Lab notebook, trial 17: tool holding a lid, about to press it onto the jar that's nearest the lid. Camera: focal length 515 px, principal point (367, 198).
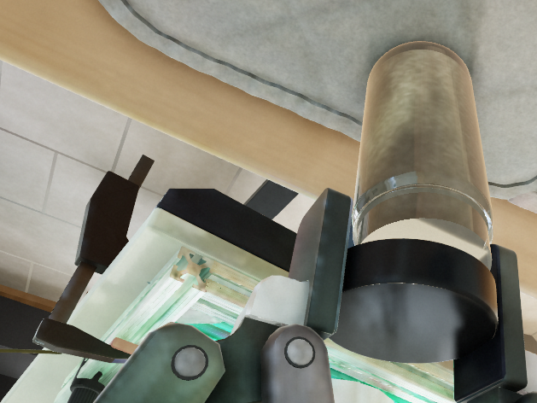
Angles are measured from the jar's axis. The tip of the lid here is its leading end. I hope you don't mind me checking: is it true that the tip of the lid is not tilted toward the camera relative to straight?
No
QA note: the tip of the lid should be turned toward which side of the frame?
Left
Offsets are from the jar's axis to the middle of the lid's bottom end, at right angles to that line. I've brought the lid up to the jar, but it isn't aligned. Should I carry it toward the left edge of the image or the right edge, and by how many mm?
The right edge, 4.0 mm
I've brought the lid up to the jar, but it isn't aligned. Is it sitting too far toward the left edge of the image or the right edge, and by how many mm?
The left edge, 4.0 mm
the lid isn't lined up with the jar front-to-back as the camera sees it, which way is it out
forward, toward the camera
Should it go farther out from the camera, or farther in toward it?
Farther out from the camera, 0.8 mm.
